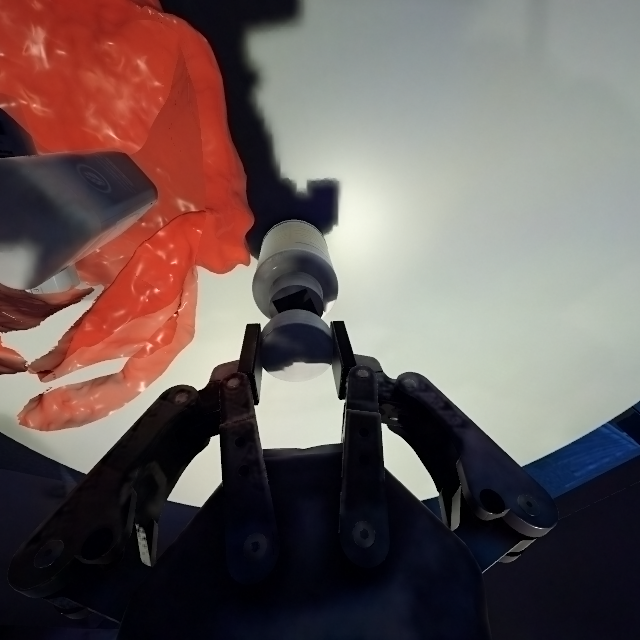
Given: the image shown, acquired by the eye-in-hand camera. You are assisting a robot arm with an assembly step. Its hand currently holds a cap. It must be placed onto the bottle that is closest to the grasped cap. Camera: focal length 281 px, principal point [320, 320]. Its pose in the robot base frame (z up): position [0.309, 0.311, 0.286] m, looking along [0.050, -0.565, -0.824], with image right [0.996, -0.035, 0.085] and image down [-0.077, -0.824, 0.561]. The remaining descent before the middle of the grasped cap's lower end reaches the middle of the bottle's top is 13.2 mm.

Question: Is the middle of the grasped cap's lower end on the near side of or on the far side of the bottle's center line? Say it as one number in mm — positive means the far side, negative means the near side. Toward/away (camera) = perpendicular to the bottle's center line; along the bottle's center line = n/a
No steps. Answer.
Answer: +9.9
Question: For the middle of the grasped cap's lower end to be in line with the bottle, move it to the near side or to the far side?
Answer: Near side
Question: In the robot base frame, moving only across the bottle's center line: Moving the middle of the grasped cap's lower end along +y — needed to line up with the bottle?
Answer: Yes
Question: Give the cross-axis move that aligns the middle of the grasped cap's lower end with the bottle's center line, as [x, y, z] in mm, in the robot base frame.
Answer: [1.0, 9.9, 0.0]
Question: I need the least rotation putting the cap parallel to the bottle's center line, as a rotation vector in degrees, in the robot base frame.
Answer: [1, 0, 0]
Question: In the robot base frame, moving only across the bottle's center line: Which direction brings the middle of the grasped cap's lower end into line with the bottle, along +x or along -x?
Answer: +x
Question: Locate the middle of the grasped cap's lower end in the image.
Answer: [296, 336]
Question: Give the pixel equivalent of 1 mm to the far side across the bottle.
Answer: 1.5
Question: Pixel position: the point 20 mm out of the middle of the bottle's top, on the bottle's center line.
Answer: [297, 329]
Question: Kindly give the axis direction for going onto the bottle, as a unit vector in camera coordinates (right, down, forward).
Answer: [-0.08, -0.56, 0.82]
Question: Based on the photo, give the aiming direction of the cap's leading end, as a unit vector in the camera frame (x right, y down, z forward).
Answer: [-0.09, -0.55, 0.83]
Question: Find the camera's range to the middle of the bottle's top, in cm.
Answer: 16.4 cm
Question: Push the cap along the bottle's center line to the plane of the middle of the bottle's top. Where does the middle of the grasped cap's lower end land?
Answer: [296, 323]
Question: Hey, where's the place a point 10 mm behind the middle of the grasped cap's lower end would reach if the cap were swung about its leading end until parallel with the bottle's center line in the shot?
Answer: [296, 348]
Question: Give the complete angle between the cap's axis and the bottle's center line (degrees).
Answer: 1
